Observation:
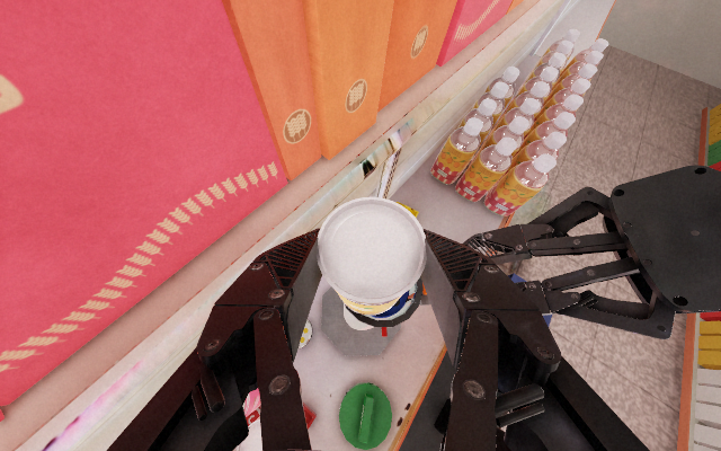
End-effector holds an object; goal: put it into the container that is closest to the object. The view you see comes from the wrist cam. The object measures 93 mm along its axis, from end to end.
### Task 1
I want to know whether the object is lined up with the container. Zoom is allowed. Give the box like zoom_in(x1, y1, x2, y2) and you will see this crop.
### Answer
zoom_in(280, 170, 460, 350)
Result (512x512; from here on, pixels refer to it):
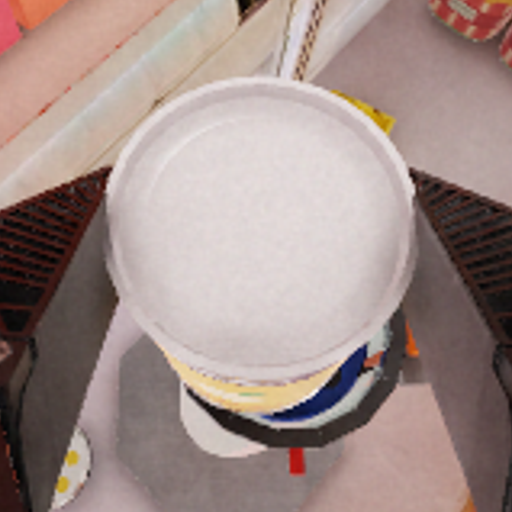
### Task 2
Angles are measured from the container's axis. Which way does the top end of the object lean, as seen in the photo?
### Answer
Left
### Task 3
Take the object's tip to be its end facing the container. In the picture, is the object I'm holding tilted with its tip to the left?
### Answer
No
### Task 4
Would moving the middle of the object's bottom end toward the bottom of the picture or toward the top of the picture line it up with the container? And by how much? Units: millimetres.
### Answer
down, 1 mm
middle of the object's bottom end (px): (253, 312)
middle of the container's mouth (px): (288, 317)
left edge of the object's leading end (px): (158, 312)
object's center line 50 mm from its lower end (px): (256, 271)
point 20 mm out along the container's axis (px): (298, 303)
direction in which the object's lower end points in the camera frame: [0.02, 0.41, 0.91]
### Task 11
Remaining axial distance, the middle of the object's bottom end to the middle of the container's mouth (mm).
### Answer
Can't tell exactly from nearly end-on: roughly 0 to 18 mm. A side view would settle it.
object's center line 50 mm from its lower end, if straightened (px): (273, 269)
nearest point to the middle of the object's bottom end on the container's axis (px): (290, 315)
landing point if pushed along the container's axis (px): (252, 314)
